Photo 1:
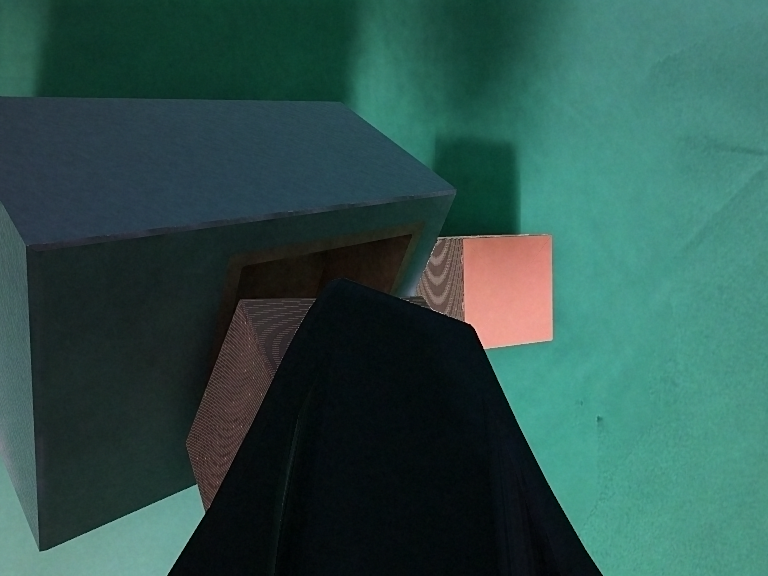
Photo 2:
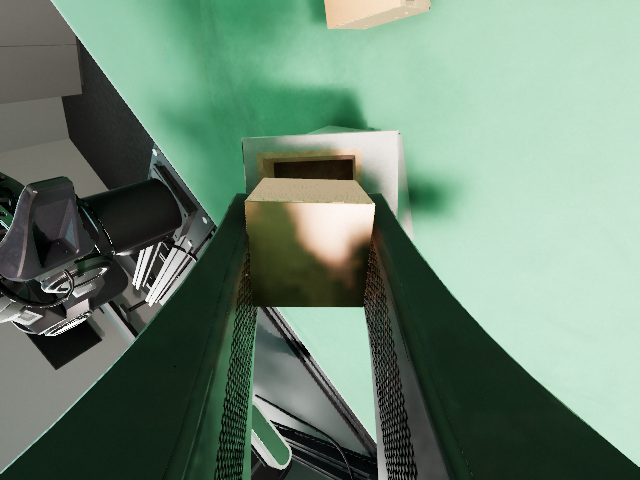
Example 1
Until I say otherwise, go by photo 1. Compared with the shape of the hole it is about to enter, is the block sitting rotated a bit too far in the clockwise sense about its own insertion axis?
Yes
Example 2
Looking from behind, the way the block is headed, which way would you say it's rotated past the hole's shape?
Clockwise.
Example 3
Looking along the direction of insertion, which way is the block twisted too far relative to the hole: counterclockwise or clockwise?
clockwise
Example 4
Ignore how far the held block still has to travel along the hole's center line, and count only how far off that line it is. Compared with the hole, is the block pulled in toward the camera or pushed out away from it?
Pulled in
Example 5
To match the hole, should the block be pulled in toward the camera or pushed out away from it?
Pushed out
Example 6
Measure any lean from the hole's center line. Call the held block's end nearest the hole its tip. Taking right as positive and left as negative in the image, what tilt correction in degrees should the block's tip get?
-12°
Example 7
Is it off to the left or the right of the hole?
left
